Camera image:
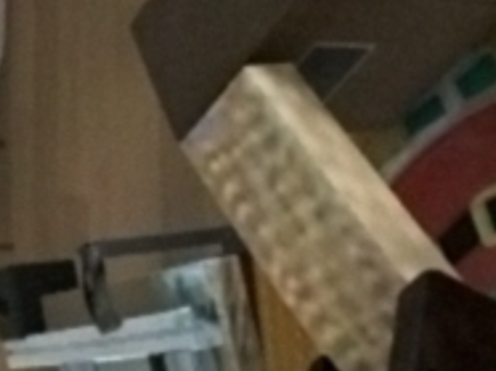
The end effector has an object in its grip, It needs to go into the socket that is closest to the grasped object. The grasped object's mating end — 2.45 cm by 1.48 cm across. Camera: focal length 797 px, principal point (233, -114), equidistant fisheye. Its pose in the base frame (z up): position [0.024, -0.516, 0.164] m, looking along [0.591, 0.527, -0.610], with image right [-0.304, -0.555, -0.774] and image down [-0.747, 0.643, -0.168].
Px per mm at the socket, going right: 4.6
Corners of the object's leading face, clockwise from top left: (244, 64), (291, 60), (225, 137), (177, 145)
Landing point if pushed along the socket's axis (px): (228, 90)
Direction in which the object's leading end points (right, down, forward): [-0.53, -0.63, 0.57]
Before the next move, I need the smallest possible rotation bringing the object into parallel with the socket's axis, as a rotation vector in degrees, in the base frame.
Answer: [-1, 10, -3]
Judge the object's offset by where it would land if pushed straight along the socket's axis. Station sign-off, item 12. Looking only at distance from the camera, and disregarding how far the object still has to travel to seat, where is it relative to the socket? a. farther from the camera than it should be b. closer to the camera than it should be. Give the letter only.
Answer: b
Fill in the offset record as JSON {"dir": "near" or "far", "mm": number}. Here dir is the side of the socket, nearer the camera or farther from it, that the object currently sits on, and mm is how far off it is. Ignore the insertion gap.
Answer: {"dir": "near", "mm": 15.2}
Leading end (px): (234, 103)
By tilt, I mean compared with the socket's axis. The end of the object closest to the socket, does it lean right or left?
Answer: It leans left.
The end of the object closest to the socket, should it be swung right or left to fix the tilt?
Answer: It should be swung right.
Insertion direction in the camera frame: [-0.38, -0.65, 0.66]
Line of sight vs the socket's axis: 64 deg
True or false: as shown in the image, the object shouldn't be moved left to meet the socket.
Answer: True
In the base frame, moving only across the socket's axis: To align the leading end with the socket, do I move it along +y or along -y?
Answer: -y
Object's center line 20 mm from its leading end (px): (291, 182)
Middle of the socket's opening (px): (308, 87)
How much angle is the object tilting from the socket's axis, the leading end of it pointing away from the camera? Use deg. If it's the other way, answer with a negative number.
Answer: -6
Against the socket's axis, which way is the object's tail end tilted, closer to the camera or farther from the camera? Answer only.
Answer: Farther
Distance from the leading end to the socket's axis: 21.6 mm
